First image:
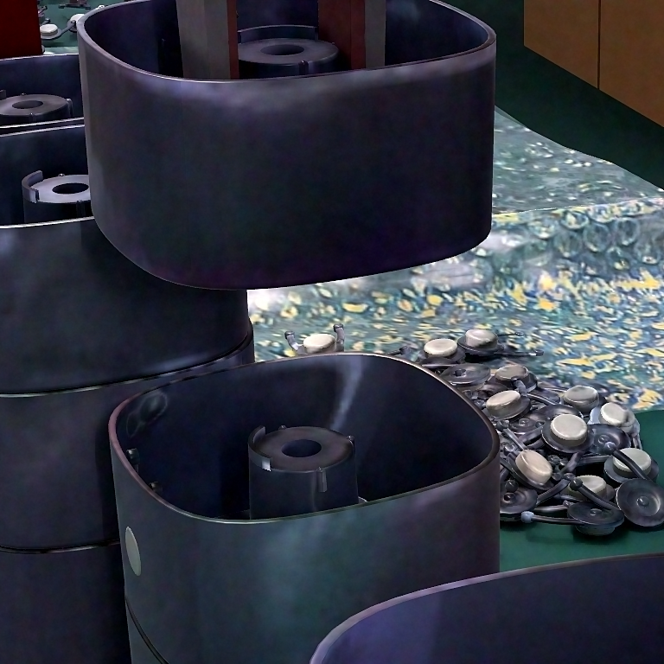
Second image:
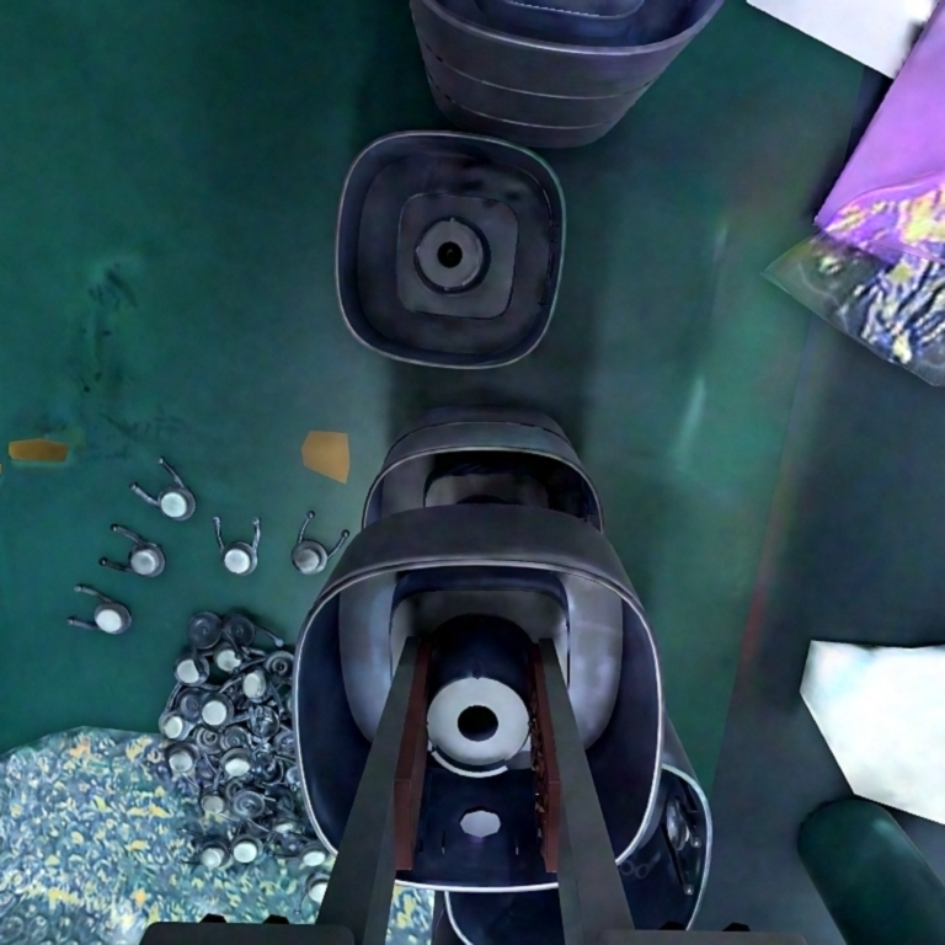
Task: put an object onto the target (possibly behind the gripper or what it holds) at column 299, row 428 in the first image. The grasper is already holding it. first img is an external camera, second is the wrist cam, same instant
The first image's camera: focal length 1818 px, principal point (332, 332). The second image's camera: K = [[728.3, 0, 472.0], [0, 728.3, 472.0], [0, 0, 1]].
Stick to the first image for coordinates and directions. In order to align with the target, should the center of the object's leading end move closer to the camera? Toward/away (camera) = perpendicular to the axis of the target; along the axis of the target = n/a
yes
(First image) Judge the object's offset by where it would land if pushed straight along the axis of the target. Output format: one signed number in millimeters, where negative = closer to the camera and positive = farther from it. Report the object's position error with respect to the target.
4.5
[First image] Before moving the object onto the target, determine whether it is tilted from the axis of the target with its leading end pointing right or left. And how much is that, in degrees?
left, 1°
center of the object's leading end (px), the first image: (287, 219)
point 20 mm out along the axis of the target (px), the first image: (295, 347)
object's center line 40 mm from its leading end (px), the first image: (282, 39)
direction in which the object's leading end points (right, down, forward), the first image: [0.02, 0.92, 0.38]
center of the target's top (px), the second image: (483, 563)
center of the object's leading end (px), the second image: (480, 644)
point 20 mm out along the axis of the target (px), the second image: (483, 587)
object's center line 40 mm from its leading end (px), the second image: (477, 729)
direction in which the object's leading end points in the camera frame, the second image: [0.03, -0.25, 0.97]
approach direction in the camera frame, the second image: [0.01, -0.26, 0.97]
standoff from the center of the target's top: 48.5 mm
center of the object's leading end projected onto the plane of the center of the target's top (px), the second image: (479, 575)
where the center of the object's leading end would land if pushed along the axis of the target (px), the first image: (298, 420)
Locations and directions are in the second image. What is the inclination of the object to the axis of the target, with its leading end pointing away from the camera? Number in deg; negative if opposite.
+1
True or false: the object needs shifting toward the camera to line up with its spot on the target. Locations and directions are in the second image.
True
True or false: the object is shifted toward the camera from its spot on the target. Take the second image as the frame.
False
